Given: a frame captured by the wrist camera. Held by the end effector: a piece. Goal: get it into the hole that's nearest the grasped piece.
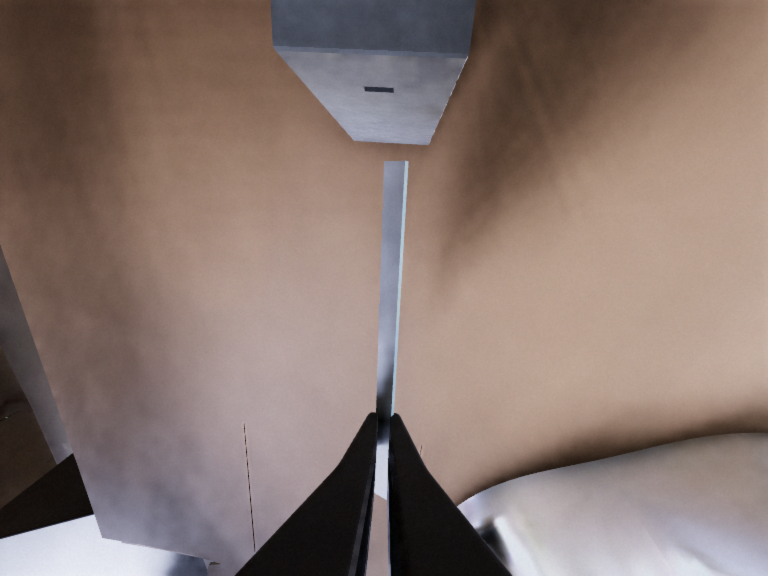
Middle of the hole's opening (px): (378, 89)
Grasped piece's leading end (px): (396, 161)
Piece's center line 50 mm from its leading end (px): (388, 335)
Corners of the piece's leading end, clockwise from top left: (384, 161), (405, 160), (408, 161), (387, 162)
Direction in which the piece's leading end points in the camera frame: [0.04, -0.95, -0.32]
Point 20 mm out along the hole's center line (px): (374, 178)
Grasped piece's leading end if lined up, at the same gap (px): (375, 160)
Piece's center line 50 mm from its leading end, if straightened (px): (383, 335)
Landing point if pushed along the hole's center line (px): (401, 90)
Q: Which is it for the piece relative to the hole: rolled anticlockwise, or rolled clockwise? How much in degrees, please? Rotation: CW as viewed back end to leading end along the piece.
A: Anticlockwise, 25°
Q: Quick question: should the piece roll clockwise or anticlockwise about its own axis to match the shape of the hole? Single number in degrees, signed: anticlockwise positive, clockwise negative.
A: -25
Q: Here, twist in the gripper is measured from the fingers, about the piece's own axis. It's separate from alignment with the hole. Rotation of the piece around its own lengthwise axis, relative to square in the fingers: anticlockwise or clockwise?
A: Anticlockwise
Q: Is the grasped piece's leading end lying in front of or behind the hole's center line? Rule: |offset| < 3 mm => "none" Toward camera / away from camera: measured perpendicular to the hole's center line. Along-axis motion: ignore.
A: none
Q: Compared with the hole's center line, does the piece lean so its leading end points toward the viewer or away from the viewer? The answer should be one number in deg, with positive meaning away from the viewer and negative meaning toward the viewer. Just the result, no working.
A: -1
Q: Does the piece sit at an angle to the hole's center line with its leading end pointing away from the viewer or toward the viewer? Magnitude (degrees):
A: Toward, 1°
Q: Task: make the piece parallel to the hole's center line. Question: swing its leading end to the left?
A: No
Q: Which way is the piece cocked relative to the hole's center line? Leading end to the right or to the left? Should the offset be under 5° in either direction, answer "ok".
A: ok
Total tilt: 2°
